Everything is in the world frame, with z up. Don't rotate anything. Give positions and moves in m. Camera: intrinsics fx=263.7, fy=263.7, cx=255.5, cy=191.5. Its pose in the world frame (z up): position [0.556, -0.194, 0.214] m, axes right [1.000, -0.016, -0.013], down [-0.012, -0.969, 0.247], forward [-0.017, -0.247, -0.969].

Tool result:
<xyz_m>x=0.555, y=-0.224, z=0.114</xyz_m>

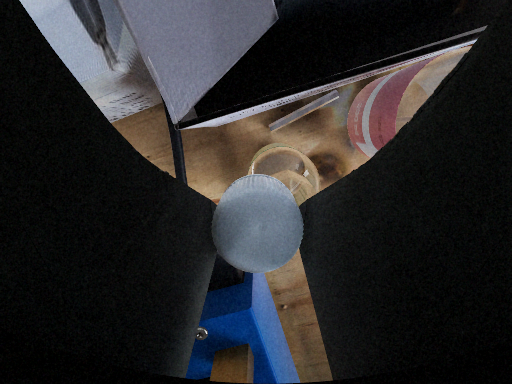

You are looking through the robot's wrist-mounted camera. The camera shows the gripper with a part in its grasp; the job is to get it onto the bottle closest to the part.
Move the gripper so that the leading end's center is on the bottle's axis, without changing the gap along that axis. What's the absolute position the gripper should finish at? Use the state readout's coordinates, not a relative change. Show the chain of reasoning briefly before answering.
Now at x=0.555, y=-0.224, z=0.114
Move by x=0.014, y=-0.001, z=0.000
x: 0.555 + 0.014 = 0.569
y: -0.224 - 0.001 = -0.225
z: 0.114 + 0.000 = 0.114
Answer: x=0.569, y=-0.225, z=0.114
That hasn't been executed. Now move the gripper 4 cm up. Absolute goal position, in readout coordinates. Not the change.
x=0.555, y=-0.224, z=0.154
